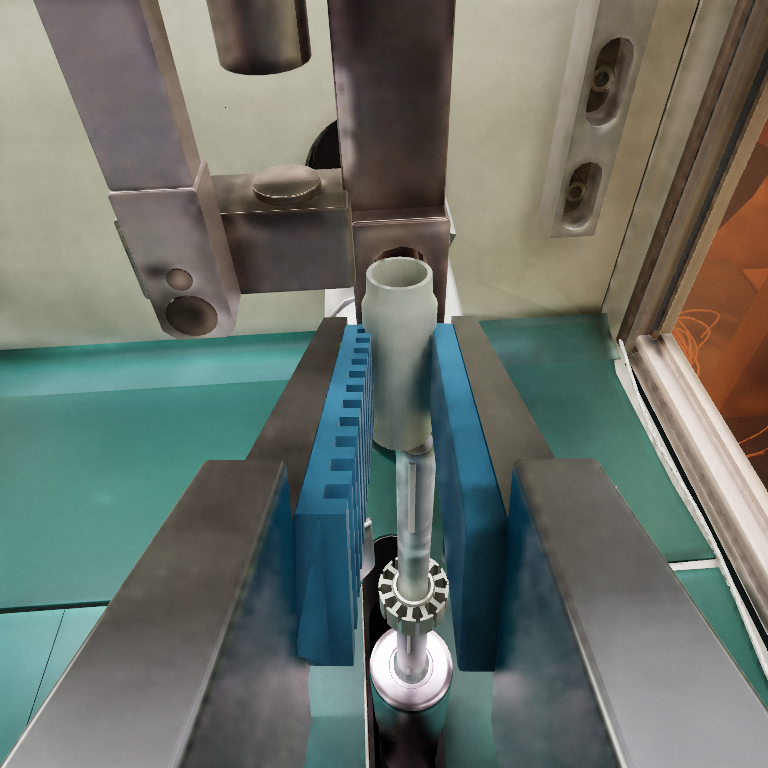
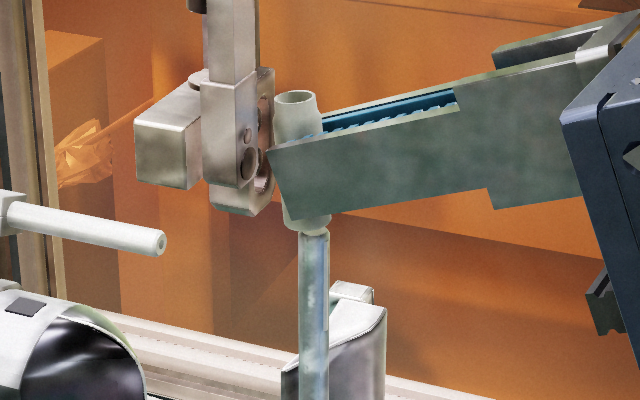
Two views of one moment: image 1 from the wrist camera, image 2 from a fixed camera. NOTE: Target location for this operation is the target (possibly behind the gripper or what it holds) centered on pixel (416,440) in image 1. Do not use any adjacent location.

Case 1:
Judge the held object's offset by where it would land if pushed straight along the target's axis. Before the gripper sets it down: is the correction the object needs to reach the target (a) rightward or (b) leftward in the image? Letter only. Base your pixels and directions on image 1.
a

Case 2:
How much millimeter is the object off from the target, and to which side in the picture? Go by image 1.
2.9 mm to the left

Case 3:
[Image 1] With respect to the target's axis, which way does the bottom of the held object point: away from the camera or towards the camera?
Towards

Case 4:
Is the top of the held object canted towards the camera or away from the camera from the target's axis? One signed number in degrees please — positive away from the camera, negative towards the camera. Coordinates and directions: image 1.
+6

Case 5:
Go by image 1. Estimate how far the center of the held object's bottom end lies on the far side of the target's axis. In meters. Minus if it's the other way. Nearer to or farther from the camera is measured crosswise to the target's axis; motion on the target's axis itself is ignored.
+0.0001

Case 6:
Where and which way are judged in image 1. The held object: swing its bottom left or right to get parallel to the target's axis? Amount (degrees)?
0°
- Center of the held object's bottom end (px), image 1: [400, 428]
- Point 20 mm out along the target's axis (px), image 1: [418, 359]
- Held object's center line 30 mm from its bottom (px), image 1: [399, 275]
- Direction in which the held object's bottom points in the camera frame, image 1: [0.02, 0.76, 0.65]
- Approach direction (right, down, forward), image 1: [0.03, 0.69, 0.73]
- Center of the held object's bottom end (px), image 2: [307, 222]
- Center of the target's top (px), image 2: [314, 229]
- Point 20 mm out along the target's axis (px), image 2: [314, 150]
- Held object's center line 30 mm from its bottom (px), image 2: [294, 99]
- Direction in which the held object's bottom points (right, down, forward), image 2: [0.09, 0.92, 0.39]
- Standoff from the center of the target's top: 0.0031 m
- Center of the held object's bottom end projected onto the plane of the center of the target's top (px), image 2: [307, 234]
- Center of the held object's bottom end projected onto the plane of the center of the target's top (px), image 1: [400, 439]

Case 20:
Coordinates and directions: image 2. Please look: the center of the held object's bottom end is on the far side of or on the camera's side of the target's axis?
Camera's side

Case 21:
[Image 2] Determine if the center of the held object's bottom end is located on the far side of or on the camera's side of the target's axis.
Camera's side
